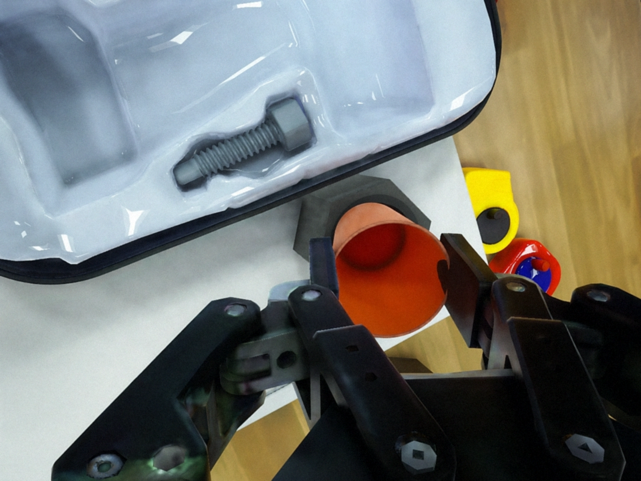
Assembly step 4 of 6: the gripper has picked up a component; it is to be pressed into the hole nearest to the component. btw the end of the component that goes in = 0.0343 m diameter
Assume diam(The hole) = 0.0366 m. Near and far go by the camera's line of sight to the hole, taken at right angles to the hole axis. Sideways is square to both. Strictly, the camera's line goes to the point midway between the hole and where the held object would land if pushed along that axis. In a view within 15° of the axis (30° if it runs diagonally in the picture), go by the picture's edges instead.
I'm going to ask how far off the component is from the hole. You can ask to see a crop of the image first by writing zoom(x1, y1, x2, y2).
zoom(260, 110, 490, 340)
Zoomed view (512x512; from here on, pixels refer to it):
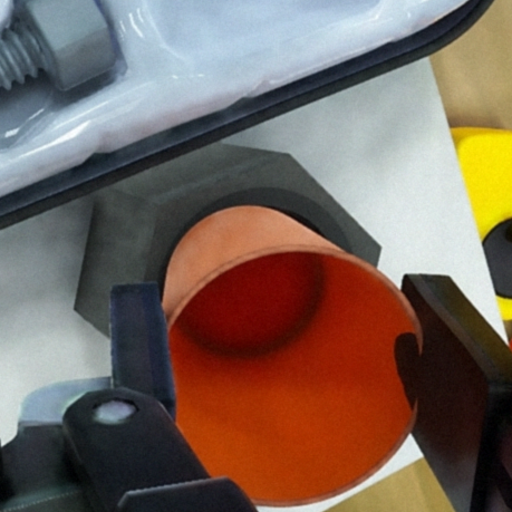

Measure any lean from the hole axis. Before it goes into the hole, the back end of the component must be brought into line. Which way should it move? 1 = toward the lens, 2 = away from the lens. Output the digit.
2

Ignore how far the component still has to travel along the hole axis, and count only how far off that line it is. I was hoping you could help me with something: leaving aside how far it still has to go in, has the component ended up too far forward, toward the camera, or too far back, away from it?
forward

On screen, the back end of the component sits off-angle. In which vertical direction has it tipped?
Down

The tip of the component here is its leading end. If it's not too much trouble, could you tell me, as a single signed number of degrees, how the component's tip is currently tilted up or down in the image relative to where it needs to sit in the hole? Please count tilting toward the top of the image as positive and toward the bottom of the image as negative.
+11.6°

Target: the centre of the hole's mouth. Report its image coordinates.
[258, 297]

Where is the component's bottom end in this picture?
[243, 281]

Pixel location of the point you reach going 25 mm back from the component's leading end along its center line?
[264, 322]

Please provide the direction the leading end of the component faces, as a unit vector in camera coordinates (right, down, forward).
[-0.04, -0.29, 0.96]

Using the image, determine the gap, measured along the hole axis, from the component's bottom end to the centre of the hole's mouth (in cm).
0.68

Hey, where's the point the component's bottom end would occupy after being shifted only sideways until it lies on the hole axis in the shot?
[273, 304]

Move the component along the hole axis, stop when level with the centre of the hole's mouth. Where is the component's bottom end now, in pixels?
[230, 275]
